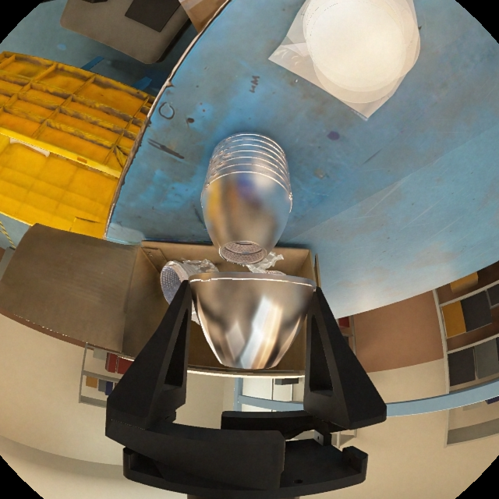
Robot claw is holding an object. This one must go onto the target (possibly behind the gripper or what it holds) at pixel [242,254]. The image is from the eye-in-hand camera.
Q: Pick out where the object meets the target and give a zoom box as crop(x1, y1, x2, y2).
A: crop(170, 180, 400, 410)
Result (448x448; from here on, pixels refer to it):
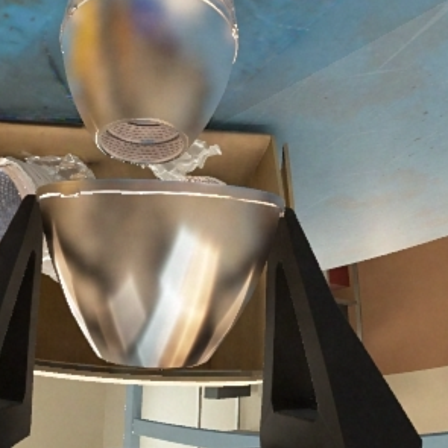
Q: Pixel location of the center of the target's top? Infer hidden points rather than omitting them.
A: (141, 144)
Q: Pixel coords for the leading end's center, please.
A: (160, 202)
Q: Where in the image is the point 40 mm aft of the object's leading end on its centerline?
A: (153, 339)
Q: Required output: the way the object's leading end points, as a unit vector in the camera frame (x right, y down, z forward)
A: [0.05, -0.96, 0.28]
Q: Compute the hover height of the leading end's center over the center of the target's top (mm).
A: 26 mm
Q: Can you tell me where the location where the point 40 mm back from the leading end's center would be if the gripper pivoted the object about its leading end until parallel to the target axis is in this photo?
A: (154, 341)
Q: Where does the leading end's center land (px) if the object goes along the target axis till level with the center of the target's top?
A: (163, 126)
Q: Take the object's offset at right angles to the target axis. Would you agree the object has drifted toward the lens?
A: Yes
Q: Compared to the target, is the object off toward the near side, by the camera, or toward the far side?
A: Toward the near side, 12 mm.
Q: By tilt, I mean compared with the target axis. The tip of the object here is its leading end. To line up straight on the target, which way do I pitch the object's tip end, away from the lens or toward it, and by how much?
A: Away from the lens, 14.3°
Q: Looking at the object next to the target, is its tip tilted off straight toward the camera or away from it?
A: Its tip is tilted off toward the camera.
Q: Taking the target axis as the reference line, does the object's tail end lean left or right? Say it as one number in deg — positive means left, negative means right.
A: -0.2
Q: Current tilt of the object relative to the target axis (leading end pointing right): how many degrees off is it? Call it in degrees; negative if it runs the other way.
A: -0.2
